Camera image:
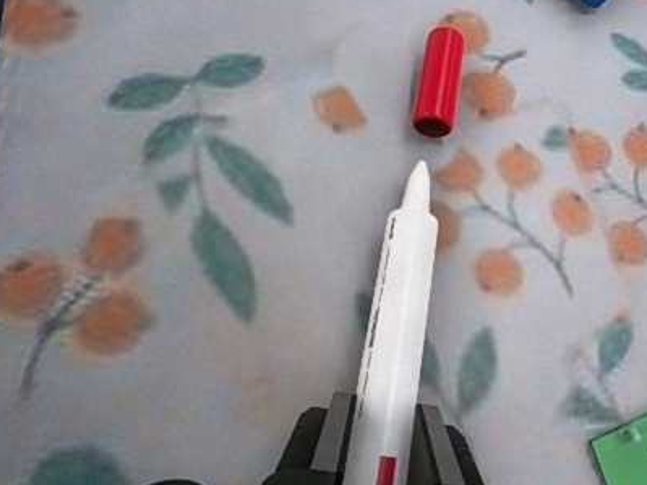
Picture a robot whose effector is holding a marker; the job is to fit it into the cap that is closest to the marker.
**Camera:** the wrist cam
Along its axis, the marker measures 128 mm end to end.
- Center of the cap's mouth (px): (431, 128)
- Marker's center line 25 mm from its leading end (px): (413, 218)
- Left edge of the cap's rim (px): (414, 125)
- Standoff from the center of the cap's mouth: 13.4 mm
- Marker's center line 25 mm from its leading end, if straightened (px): (412, 225)
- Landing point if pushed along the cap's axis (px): (427, 130)
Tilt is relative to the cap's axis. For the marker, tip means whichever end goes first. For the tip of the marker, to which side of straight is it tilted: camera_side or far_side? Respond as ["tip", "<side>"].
["tip", "far_side"]
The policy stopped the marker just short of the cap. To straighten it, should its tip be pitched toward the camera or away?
Its tip should be pitched toward the camera.
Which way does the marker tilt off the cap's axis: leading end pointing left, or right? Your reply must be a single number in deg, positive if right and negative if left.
-0.5
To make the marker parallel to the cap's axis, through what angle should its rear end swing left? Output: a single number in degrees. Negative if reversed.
0.5
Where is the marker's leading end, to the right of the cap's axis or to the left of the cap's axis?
Left
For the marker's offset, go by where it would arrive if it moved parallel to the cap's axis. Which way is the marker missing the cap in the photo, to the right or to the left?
It's missing it to the left.
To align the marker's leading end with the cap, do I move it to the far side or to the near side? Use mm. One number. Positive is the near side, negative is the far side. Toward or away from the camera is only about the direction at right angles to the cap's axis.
2.4
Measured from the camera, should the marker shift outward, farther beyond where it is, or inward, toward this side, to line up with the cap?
Inward
